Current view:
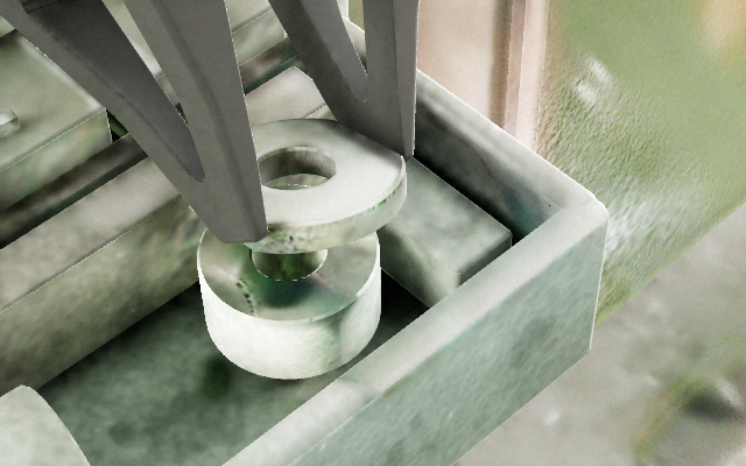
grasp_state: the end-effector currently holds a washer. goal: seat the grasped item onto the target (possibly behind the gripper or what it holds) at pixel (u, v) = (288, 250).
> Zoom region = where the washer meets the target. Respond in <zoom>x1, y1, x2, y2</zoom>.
<zoom>130, 0, 510, 380</zoom>
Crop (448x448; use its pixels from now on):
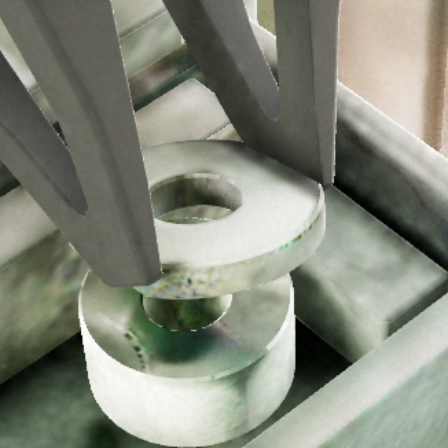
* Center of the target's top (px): (185, 295)
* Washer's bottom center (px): (197, 232)
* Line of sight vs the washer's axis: 60°
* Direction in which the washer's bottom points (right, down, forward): [0.06, 0.85, 0.52]
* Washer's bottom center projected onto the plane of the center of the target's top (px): (201, 291)
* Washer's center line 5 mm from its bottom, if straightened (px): (195, 212)

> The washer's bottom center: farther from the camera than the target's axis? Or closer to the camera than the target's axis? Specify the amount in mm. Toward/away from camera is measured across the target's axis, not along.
Farther, 0.6 mm

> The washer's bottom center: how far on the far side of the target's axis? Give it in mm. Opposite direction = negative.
0.6

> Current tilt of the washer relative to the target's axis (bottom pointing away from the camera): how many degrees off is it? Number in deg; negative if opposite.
-17
